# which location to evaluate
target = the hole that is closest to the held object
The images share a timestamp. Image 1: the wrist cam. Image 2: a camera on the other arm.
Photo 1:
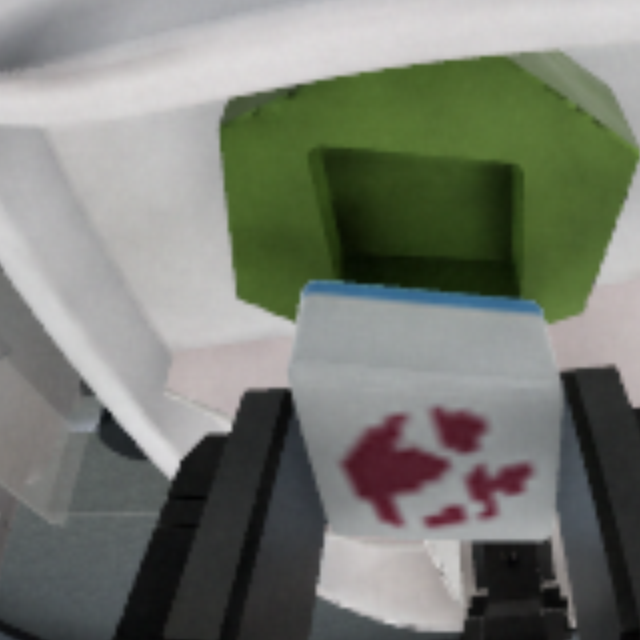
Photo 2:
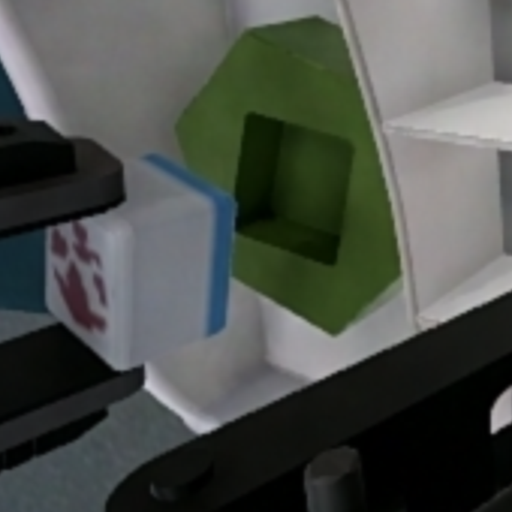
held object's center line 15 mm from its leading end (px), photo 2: (104,265)
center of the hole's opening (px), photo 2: (288,188)
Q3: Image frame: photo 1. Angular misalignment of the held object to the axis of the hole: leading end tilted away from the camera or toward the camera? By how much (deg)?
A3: away, 12°
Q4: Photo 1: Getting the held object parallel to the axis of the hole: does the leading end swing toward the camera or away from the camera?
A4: toward
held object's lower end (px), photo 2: (193,238)
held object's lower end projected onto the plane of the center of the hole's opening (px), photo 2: (299,192)
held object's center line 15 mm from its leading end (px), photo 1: (435,450)
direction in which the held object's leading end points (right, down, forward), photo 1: [0.02, -0.52, 0.86]
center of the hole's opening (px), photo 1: (424,233)
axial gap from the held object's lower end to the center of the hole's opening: 25.2 mm
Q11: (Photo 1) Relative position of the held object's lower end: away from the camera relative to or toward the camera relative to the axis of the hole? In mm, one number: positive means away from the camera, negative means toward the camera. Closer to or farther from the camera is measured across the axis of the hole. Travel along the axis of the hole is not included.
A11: +3.2
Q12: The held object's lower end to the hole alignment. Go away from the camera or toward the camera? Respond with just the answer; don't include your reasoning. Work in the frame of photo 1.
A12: toward
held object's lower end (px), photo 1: (431,371)
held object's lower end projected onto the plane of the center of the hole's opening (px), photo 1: (424,247)
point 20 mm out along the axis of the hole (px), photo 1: (430,328)
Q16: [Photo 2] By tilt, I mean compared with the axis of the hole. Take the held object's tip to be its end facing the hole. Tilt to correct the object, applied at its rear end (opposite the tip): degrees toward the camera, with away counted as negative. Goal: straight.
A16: 10°
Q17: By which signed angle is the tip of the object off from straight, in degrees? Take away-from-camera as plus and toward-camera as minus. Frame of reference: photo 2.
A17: -10°
